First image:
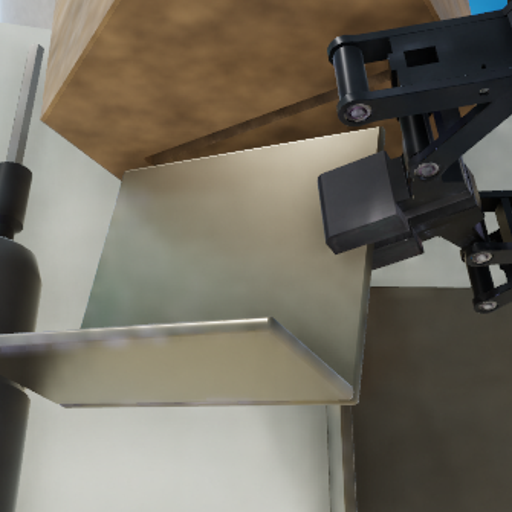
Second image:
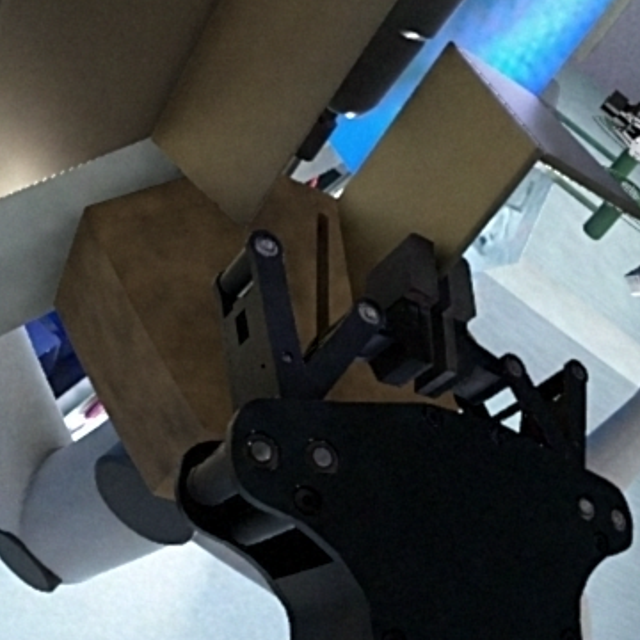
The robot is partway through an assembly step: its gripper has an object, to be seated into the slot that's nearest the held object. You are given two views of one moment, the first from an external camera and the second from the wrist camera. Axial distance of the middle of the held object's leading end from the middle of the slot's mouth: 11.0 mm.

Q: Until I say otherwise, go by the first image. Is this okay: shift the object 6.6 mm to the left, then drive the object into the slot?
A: No. That move goes the wrong way. Swing the object's rear end 10.6° to the right, pivoting on its leading end. Shift the object 6.6 mm to the right. Then slide it straight in.
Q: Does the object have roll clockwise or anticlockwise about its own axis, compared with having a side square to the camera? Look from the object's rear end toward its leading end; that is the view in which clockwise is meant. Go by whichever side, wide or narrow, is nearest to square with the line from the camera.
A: Anticlockwise
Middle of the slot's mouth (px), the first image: (268, 118)
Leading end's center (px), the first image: (245, 151)
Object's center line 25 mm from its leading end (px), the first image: (228, 233)
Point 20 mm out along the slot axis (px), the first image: (271, 179)
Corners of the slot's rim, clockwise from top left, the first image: (142, 158), (404, 63), (410, 73), (151, 165)
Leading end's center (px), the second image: (349, 269)
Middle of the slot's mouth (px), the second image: (322, 301)
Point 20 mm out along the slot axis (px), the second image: (354, 261)
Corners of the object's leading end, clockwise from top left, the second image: (334, 201), (341, 204), (370, 362), (361, 359)
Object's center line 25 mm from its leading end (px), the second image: (395, 209)
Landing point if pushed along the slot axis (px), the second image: (332, 291)
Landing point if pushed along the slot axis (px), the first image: (244, 118)
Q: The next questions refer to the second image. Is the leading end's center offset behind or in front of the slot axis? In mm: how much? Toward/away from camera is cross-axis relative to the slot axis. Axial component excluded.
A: 6.6 mm behind
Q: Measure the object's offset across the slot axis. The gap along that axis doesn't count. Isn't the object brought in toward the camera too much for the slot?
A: No
